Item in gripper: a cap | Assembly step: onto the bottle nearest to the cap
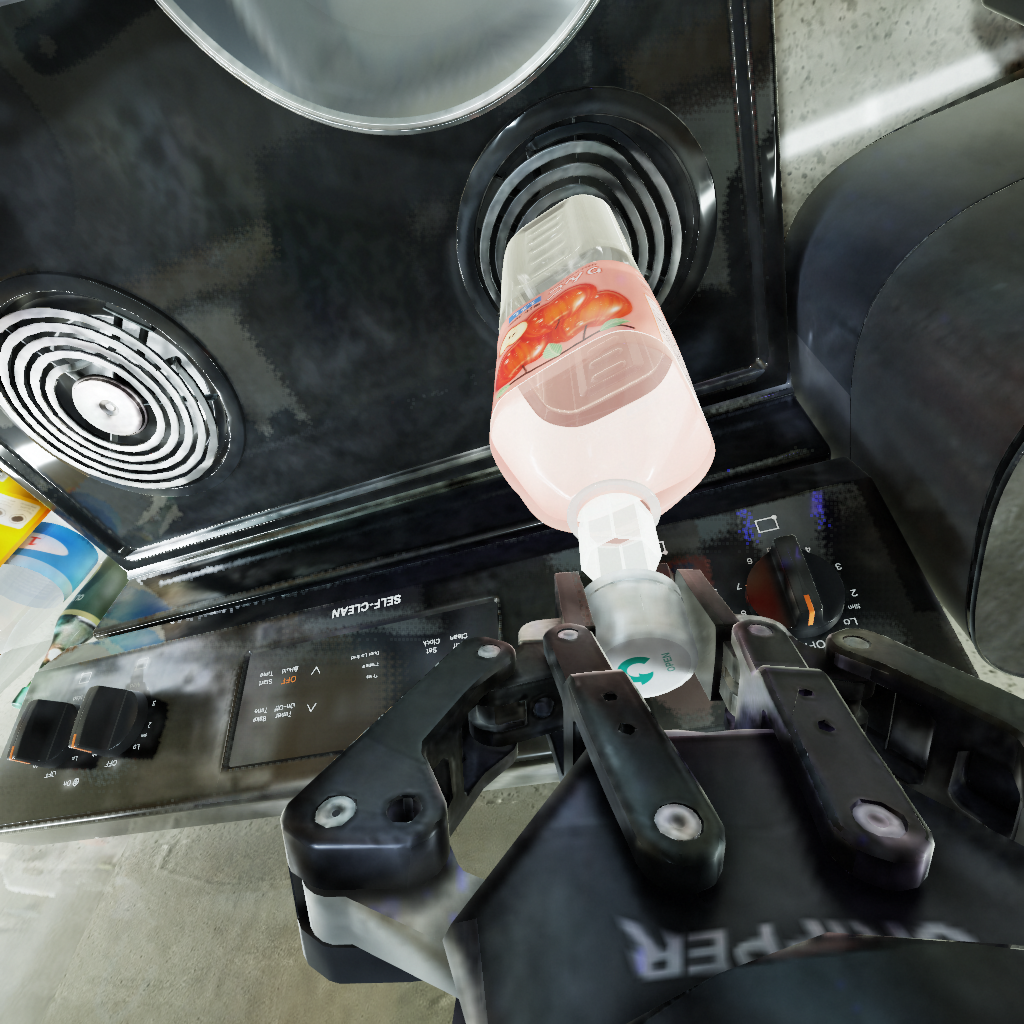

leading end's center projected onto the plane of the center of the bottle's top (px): (621,562)
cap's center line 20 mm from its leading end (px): (641,659)
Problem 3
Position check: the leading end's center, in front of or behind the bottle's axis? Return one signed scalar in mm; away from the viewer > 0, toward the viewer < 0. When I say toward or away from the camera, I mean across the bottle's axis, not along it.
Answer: -0.3
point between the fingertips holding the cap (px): (625,600)
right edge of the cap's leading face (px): (681,595)
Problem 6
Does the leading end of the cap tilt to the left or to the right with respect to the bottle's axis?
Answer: left
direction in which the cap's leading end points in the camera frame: [-0.01, -0.62, 0.78]
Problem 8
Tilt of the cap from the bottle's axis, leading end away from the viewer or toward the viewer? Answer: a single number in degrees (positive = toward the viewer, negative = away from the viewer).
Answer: -4
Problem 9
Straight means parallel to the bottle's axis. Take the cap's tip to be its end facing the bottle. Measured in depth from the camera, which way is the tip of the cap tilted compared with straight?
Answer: Away from the camera
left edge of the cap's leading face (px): (577,612)
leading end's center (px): (628,604)
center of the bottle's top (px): (620,563)
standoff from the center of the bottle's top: 17.0 mm
